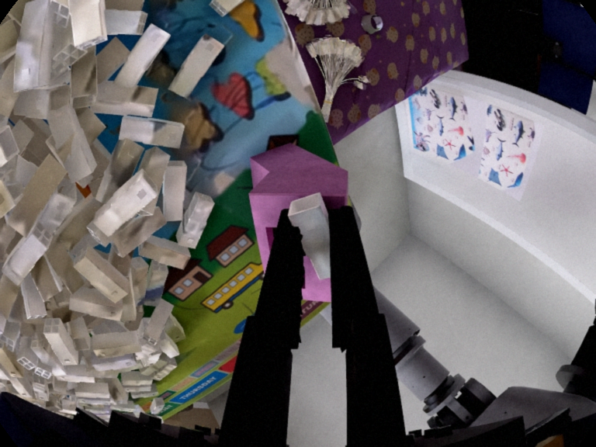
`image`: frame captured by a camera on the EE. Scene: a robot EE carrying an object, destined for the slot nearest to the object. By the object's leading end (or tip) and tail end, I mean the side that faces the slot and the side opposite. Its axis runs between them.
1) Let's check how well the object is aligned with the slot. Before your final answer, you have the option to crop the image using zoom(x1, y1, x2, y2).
zoom(230, 110, 460, 340)
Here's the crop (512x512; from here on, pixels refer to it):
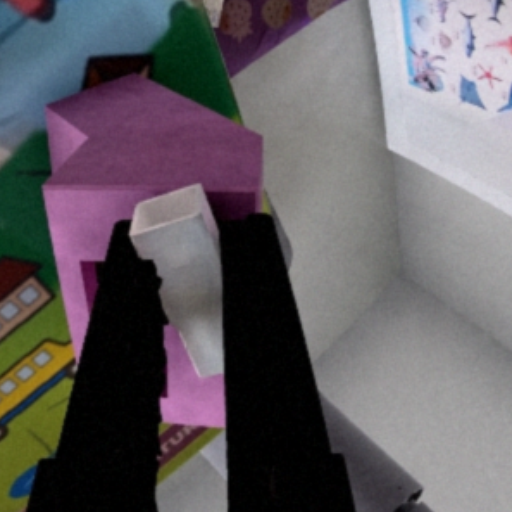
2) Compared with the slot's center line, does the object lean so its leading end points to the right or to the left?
Left
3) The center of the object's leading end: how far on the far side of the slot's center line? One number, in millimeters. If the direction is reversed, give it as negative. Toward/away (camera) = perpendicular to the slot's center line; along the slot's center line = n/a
-21
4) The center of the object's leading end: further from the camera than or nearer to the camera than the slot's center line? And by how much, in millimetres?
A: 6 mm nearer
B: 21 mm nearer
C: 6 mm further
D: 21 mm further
B
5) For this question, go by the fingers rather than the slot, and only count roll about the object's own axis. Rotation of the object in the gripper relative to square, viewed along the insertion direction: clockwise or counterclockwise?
Counterclockwise
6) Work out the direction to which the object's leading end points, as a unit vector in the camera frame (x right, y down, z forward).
[0.07, -0.51, 0.86]
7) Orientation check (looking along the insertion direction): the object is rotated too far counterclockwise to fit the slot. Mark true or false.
True
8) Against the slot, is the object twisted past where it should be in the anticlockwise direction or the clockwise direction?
anticlockwise
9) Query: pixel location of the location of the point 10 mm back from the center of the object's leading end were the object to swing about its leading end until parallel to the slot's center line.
(188, 307)
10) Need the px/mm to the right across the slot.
5.7
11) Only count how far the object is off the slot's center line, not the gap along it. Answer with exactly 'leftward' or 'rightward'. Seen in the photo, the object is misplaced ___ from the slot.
rightward
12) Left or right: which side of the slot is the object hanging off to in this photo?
right
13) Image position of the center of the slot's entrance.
(128, 334)
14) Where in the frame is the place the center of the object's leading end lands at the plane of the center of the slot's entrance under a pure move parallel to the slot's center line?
(202, 254)
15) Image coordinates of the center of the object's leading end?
(198, 268)
